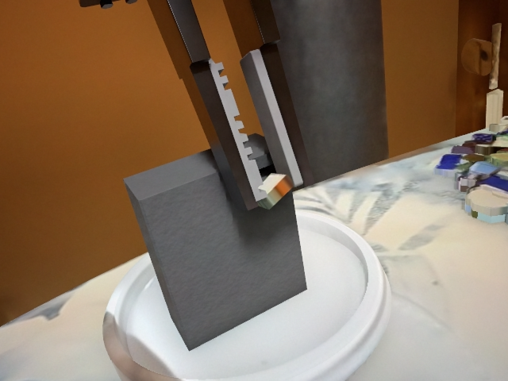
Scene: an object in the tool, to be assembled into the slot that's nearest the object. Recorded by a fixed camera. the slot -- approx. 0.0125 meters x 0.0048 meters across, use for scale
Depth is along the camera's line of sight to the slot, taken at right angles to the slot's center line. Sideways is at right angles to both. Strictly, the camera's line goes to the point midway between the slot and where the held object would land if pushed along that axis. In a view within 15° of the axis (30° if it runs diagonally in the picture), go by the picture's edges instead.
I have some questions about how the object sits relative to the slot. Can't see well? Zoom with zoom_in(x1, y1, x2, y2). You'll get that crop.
zoom_in(230, 130, 330, 230)
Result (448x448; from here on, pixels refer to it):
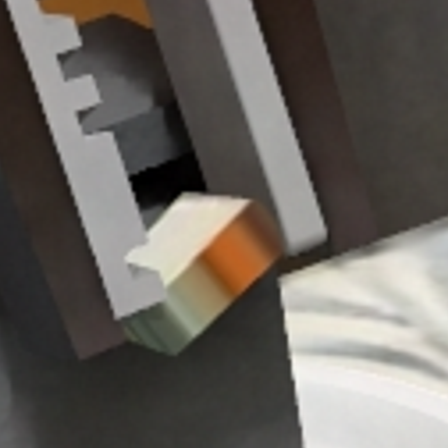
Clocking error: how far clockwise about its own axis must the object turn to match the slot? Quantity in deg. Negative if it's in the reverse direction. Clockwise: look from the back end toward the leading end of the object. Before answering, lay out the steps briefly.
Across its leading end, its midline runs from (90, 313) to (200, 211)
Matched to the slot, that would run from (76, 287) to (213, 237)
So it's rolled about 23° counterclockwise
Answer: +23
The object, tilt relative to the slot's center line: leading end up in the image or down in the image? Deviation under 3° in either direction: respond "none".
down
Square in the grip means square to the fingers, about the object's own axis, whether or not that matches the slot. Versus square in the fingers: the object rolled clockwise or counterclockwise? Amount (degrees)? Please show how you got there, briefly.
Across its leading end, its midline runs from (90, 313) to (200, 211)
Square in the fingers, that would run from (77, 288) to (213, 236)
So it's rolled about 22° counterclockwise
Answer: counterclockwise, 22°
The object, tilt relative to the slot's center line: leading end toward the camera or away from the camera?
away
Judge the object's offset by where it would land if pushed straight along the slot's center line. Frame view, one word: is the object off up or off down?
down
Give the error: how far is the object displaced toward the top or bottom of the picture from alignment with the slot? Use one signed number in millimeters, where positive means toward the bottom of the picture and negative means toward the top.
+3.7 mm
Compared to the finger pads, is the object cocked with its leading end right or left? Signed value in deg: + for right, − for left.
+3
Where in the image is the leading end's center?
(145, 262)
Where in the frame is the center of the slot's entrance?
(139, 201)
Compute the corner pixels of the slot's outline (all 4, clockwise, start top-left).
(63, 200), (202, 147), (212, 201), (75, 255)
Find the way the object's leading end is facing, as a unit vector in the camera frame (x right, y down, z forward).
[-0.33, -0.08, 0.94]
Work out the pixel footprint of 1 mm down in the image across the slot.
12.8
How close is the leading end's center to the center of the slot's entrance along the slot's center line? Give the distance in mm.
4.0 mm
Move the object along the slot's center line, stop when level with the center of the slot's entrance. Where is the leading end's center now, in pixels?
(121, 246)
